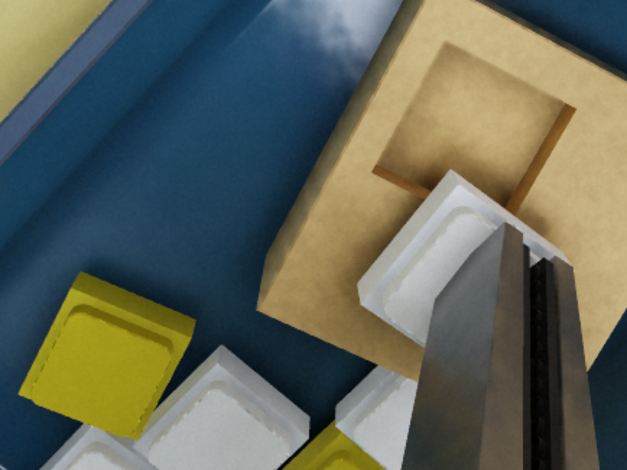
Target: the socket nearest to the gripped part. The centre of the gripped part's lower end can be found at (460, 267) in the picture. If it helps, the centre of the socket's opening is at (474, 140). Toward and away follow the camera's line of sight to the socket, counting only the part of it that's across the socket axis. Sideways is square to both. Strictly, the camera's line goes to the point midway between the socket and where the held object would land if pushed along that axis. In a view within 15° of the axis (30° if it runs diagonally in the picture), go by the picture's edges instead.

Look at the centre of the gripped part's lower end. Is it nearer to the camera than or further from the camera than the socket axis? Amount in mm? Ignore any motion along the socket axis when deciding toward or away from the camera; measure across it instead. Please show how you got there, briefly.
Leading end at (460, 267), socket at (474, 140)
Gap along the axis ≈ 10.4 mm
Pushed straight in, it lands at (454, 247)
Its miss has a component of 92.4 px further from the camera
Scale that way ≈ 4.31 px/mm
Offset = 92.4 / 4.31 = 21.4 mm
Answer: 21.4 mm further
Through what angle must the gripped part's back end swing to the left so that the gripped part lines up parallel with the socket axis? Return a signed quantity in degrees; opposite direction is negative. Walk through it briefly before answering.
Leading end at (460, 267)
10 mm back along its center line: (469, 288)
If it were straight, that would be at (467, 288)
The difference has a component of 2.0 px to the right
At about 5.01 px/mm, that's 2.0 / 5.01 = 0.4 mm
Its back end leans asin(0.4 / 10) = 2° that way, so its leading end points to the left
Answer: 2
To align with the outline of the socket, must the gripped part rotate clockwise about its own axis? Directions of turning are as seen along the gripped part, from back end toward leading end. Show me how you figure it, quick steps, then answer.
Across its leading end, its midline runs from (414, 323) to (507, 210)
Matched to the socket, that would run from (425, 329) to (496, 204)
So it's rolled about 10° clockwise
Answer: no
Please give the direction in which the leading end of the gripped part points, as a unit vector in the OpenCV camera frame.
[-0.12, -0.21, 0.97]
